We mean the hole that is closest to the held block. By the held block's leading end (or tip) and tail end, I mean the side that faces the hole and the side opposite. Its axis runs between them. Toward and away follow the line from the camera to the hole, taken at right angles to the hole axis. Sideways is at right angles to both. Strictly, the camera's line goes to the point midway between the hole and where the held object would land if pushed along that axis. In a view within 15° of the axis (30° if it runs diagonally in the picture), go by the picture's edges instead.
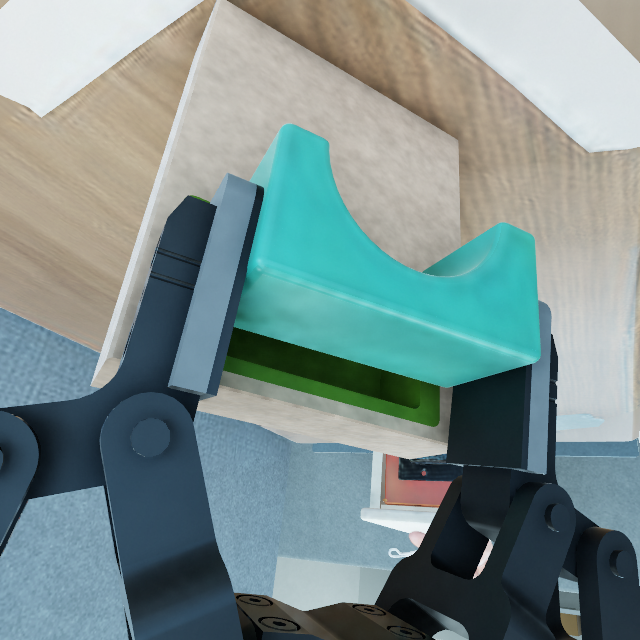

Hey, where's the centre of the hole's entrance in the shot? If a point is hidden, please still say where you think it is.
(320, 317)

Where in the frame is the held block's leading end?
(346, 299)

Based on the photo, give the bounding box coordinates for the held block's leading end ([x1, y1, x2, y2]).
[207, 201, 450, 390]

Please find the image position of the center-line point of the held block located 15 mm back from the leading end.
(380, 275)

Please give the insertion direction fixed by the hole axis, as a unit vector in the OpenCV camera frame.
[-0.50, 0.33, 0.80]

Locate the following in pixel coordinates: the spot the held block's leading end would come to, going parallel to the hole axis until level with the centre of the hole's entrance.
(333, 308)

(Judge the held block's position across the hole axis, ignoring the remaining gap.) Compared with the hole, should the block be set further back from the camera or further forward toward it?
Further forward

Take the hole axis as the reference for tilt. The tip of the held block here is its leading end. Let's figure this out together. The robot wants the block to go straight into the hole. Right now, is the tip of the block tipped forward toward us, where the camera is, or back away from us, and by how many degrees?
Back away from us, 5 degrees.

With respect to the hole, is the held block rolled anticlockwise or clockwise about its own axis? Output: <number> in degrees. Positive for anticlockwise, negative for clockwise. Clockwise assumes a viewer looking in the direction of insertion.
0

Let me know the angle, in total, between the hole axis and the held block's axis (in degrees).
5
